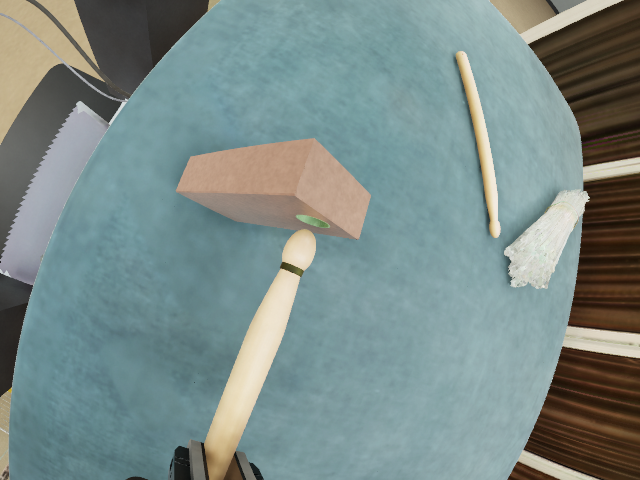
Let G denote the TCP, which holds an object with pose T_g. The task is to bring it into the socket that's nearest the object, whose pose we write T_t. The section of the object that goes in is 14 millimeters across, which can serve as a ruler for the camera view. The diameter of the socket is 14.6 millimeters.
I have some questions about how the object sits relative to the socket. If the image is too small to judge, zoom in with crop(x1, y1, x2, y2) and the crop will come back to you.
crop(260, 150, 410, 300)
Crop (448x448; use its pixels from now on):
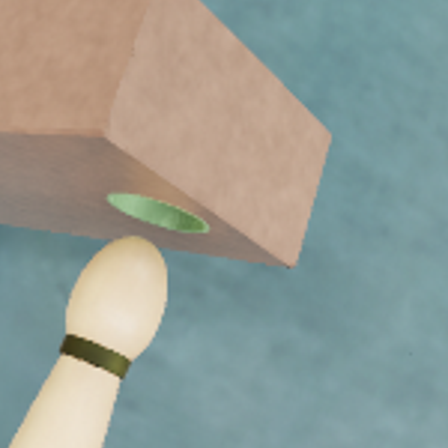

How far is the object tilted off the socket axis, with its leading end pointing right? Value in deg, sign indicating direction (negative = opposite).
5

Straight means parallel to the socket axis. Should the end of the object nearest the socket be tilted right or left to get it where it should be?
left

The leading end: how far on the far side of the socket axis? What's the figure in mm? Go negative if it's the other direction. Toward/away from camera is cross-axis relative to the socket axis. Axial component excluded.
5

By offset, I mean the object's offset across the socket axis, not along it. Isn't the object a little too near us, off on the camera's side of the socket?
No

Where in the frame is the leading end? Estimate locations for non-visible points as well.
x=144, y=240

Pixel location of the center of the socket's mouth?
x=158, y=213

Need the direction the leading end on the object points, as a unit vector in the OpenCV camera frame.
[0.37, -0.90, 0.21]

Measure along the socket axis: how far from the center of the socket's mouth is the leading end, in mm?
3 mm

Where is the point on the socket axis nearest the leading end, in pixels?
x=151, y=235

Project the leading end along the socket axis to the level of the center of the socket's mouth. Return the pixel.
x=150, y=219

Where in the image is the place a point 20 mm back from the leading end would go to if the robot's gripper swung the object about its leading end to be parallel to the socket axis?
x=104, y=365
